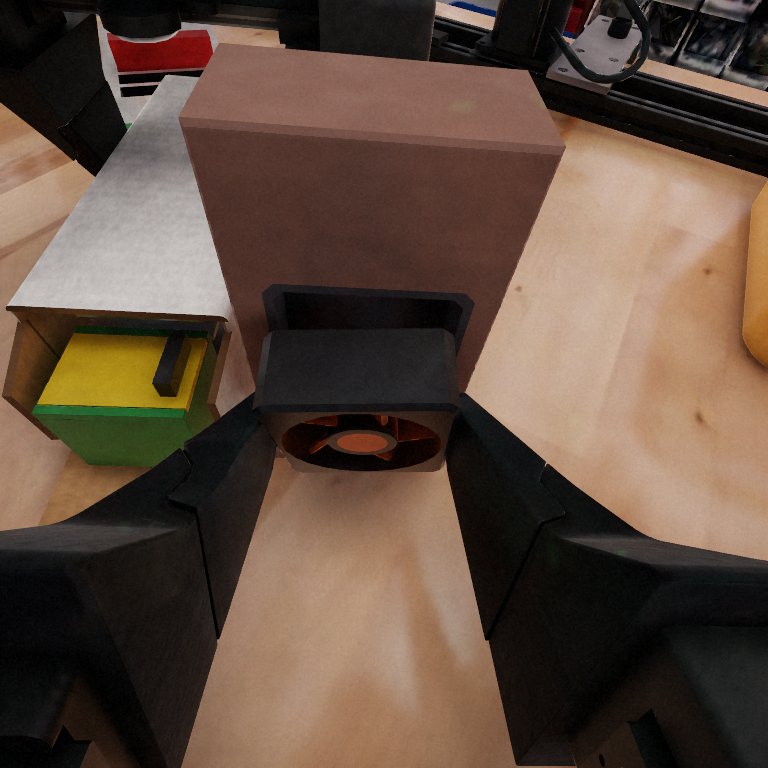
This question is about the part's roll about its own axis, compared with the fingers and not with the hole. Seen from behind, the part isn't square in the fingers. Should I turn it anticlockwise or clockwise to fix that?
clockwise
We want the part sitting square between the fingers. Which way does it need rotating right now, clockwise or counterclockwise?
It needs rotating clockwise, by 7°.
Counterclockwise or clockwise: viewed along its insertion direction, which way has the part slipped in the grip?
It has slipped counterclockwise in the grip.
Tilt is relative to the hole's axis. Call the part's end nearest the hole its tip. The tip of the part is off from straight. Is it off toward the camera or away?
toward
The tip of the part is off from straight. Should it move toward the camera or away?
away
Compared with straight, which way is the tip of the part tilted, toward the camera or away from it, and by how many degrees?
Toward the camera, 7°
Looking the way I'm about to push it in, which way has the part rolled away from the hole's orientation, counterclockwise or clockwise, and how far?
Counterclockwise, 6°.
